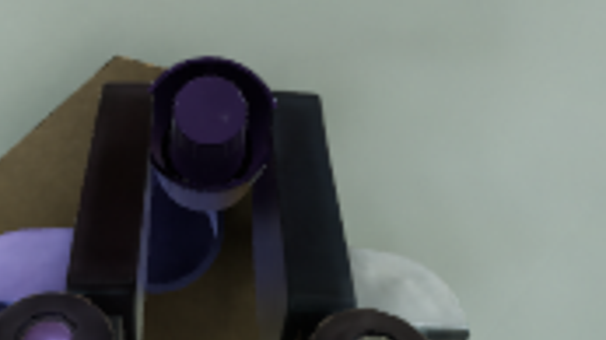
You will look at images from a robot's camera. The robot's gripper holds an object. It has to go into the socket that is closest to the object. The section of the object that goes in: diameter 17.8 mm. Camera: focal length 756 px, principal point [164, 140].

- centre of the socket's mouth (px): [156, 223]
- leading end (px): [205, 163]
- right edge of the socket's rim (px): [216, 223]
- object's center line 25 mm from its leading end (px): [209, 117]
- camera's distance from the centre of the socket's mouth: 12.1 cm
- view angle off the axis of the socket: 9°
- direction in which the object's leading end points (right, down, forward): [0.04, 0.27, 0.96]
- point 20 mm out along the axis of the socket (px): [148, 201]
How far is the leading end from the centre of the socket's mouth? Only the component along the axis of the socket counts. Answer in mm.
Can't tell exactly from nearly end-on: roughly 0 to 9 mm. A look from the side would help.
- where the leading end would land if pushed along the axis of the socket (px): [205, 165]
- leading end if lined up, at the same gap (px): [155, 222]
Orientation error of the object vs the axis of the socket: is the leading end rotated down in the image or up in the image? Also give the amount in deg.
down, 1°
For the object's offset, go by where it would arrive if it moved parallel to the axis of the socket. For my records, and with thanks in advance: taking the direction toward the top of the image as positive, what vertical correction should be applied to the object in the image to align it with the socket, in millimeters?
-9.3 mm
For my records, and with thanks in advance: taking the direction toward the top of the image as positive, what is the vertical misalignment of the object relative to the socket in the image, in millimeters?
+9.3 mm
